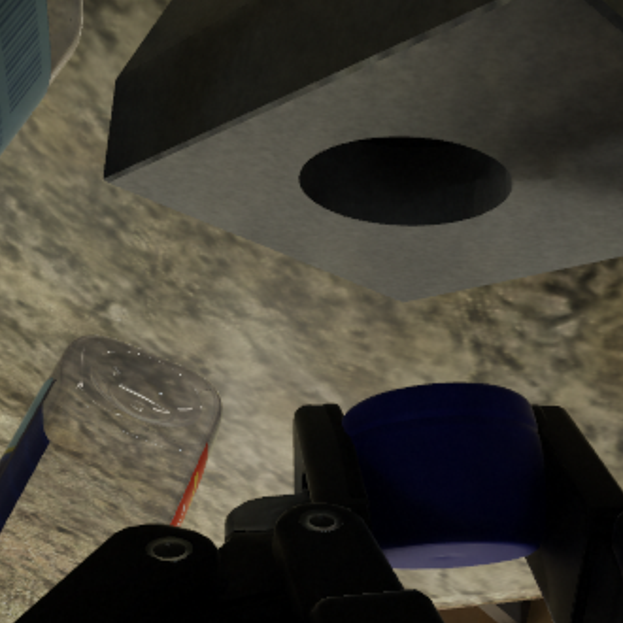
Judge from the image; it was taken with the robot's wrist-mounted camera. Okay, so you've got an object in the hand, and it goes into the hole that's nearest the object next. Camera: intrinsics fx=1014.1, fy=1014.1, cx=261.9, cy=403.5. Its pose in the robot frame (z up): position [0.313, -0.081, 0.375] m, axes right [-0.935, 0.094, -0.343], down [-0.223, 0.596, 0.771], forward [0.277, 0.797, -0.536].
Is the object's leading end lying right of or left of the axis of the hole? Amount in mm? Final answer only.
right, 6.7 mm
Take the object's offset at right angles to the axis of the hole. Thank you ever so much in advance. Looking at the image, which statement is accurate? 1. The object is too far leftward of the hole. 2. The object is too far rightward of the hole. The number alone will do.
2
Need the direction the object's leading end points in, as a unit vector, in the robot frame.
[0.34, -0.33, -0.88]
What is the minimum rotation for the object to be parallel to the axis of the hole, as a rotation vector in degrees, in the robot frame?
[-4, 8, -4]
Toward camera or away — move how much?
13.9 mm toward the camera.
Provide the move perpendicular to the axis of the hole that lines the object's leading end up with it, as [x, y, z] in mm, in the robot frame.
[5.1, -12.8, 7.0]
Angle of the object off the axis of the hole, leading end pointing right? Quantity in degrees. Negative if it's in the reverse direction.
-8
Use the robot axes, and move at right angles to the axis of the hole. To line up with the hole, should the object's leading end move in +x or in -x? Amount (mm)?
+x, 5.1 mm
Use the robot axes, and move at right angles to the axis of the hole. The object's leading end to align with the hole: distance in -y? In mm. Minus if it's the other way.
12.8
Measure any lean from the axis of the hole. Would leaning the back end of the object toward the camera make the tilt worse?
Yes
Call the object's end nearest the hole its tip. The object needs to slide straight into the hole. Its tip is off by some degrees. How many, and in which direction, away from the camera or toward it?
5 degrees, away from the camera.
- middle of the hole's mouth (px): (404, 185)
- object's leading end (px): (433, 409)
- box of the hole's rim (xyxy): [298, 136, 512, 225]
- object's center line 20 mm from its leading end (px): (446, 535)
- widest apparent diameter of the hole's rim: 214 px
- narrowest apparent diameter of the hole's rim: 89 px
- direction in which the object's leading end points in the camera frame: [-0.04, -0.95, 0.30]
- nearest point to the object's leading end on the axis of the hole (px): (390, 387)
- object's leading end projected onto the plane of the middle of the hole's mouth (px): (444, 222)
